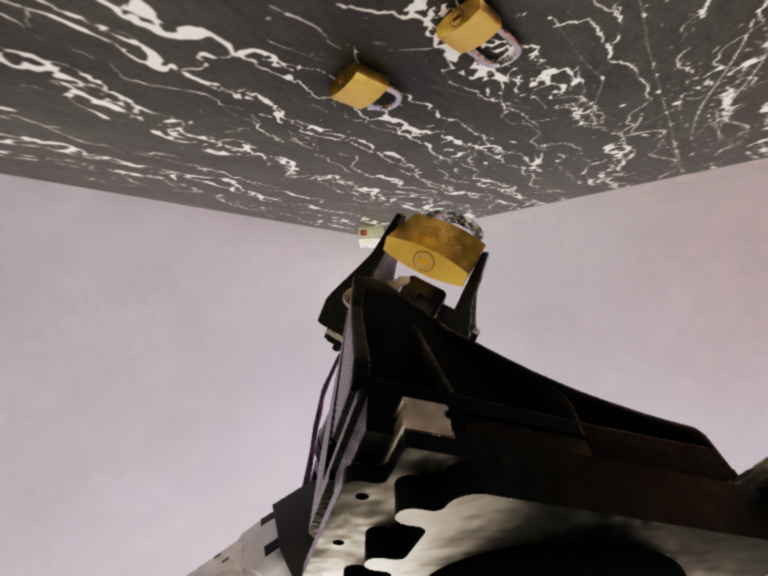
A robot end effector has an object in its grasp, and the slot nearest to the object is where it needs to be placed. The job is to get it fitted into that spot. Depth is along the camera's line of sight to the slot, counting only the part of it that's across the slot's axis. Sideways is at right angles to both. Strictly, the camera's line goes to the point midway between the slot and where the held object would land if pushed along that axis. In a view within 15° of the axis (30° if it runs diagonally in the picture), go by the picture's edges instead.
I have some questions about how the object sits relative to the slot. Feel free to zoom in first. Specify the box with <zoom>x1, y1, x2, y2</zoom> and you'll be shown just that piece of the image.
<zoom>360, 230, 460, 330</zoom>
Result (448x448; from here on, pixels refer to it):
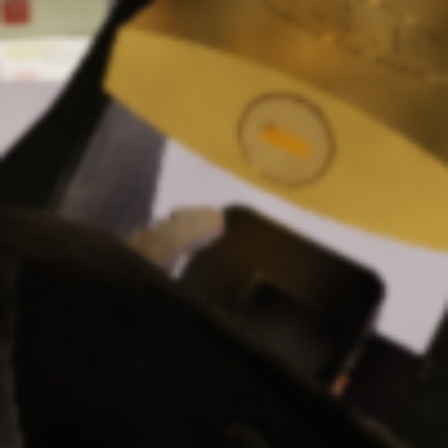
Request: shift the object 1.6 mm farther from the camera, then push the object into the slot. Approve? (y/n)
No. Swing the object's back end 11 degrees right, pivoting on its leading end. Turn it 6 degrees clockwise, as seen from its back end. Then make that move, and push it straight in.
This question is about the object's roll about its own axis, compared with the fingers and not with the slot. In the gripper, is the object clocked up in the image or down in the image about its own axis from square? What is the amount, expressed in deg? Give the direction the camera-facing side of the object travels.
Hard to tell from this view: somewhere between 15 degrees up and 12 degrees down. A closer look or another angle would help.
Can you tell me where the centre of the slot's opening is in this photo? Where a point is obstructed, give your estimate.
(285, 140)
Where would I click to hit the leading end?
(216, 216)
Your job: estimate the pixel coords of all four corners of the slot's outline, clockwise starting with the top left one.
(263, 121), (312, 143), (306, 160), (258, 138)
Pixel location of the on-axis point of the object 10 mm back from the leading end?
(165, 244)
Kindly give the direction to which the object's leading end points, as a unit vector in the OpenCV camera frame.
[0.56, -0.31, 0.77]
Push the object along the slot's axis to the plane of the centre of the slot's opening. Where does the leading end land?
(292, 131)
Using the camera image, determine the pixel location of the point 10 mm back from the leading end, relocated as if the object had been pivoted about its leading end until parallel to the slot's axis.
(177, 259)
